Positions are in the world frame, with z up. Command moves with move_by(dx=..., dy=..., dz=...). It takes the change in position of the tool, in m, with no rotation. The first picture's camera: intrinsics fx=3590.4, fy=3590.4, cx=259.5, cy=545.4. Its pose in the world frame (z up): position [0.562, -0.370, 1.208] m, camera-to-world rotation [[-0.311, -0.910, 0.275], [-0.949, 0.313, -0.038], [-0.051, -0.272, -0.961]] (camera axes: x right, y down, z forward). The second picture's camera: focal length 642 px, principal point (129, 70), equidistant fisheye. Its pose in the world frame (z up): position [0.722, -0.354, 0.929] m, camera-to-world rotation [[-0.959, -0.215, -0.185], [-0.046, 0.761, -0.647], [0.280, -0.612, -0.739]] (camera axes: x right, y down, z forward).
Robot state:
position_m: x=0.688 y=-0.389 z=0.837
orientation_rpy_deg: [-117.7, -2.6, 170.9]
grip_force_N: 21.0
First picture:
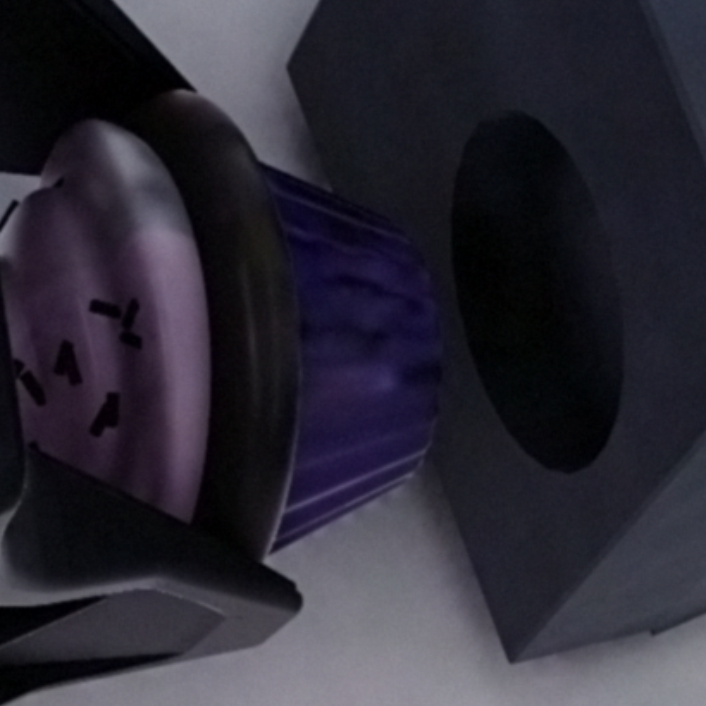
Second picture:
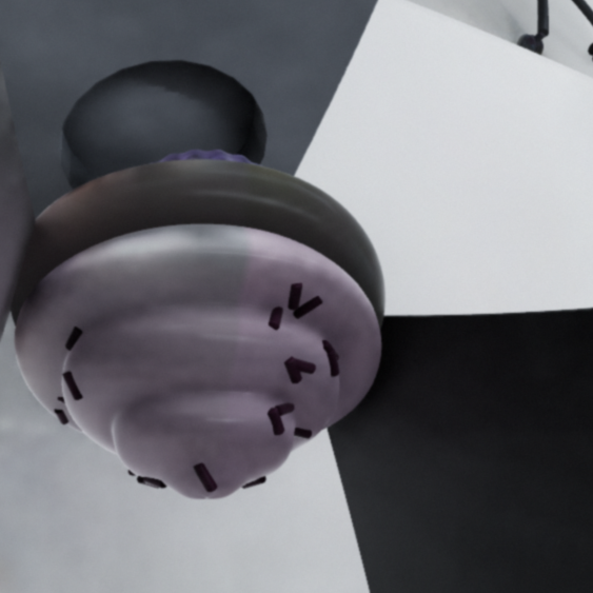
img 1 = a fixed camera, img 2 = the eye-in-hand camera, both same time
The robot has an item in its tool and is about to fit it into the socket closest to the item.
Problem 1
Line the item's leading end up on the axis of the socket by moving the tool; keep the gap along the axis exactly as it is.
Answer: move_by(dx=0.004, dy=0.001, dz=-0.002)
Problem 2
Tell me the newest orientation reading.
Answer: [-117.7, -2.6, 170.9]
